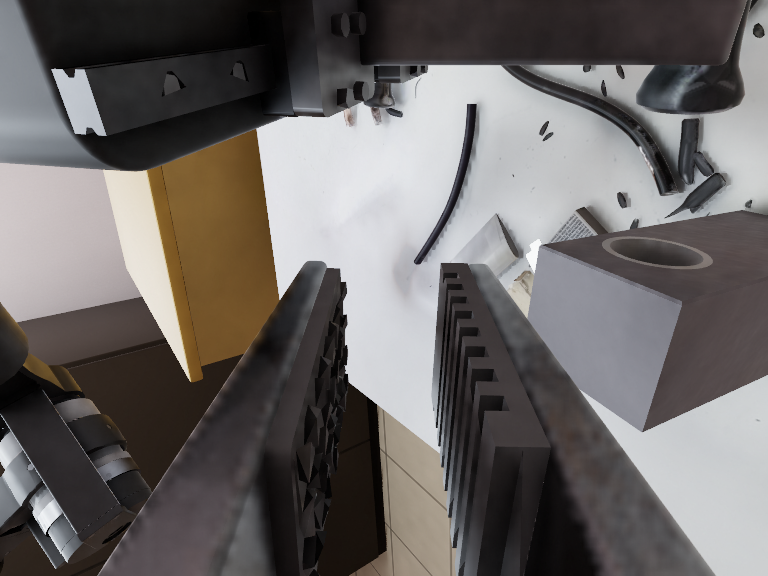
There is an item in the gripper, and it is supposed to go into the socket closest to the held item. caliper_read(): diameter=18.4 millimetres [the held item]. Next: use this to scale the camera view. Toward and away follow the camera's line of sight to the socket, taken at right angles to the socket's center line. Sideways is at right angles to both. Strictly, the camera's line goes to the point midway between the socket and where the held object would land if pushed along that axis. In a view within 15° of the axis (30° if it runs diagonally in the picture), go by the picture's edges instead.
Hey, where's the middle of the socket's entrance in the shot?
[654, 251]
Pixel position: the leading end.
[684, 108]
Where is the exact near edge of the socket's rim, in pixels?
[651, 263]
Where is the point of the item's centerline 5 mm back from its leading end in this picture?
[690, 81]
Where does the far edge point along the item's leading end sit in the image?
[686, 101]
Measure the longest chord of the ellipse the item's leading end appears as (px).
105 px
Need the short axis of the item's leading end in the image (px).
17 px
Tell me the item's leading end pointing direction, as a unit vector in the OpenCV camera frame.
[0.08, 0.86, 0.50]
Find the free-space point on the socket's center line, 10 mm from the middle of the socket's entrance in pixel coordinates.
[666, 209]
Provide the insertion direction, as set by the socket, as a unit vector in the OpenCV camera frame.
[-0.02, 0.91, 0.41]
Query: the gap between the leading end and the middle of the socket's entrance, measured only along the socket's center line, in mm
31.2 mm
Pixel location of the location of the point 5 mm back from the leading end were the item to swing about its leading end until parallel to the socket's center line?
[691, 81]
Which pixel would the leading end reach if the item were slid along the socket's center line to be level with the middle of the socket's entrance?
[645, 254]
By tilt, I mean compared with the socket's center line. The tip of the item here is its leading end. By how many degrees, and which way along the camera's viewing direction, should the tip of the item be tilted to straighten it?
8.3° toward the camera
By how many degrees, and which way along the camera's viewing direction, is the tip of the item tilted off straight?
8.3° away from the camera
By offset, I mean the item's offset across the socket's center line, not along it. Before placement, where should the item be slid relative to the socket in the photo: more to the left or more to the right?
It should be slid more to the right.
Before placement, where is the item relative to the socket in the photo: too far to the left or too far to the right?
It's too far to the left.
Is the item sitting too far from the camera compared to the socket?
No
